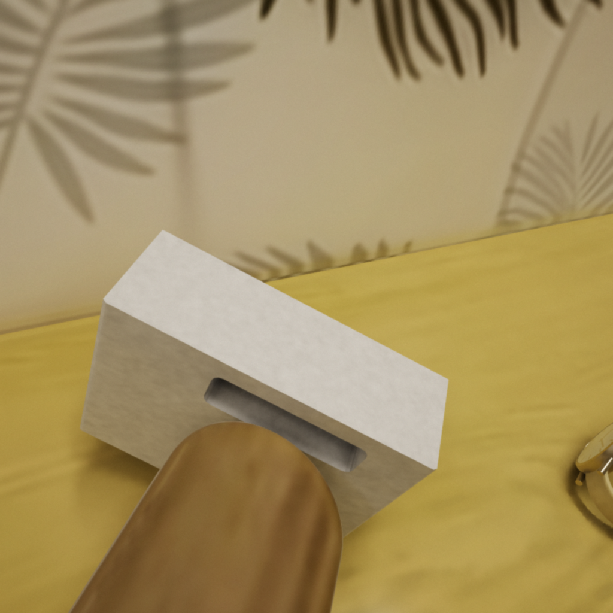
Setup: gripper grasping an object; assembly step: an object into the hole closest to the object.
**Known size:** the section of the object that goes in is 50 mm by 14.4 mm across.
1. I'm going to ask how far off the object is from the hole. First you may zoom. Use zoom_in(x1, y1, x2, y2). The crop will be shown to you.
zoom_in(120, 243, 490, 613)
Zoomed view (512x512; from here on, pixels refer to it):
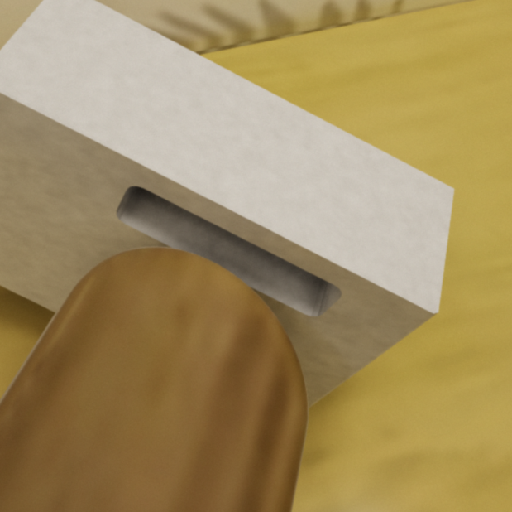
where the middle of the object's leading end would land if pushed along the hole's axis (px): (225, 258)
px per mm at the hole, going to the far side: 2.6
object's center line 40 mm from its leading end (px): (149, 451)
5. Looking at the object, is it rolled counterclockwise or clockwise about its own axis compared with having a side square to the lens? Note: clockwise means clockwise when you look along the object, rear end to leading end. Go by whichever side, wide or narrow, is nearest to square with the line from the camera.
clockwise
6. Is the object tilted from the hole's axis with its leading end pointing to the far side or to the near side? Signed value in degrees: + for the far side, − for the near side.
14
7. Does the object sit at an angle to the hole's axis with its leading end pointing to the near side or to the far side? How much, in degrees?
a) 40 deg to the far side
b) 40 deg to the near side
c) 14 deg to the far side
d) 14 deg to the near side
c
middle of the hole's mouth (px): (227, 253)
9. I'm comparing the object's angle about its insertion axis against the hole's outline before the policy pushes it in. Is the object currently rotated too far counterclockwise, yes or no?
No.
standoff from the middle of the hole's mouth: 6.9 mm
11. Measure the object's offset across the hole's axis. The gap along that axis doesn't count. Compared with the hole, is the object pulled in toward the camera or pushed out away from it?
Pushed out
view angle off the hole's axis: 57 deg
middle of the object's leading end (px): (215, 285)
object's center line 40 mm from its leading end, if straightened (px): (140, 479)
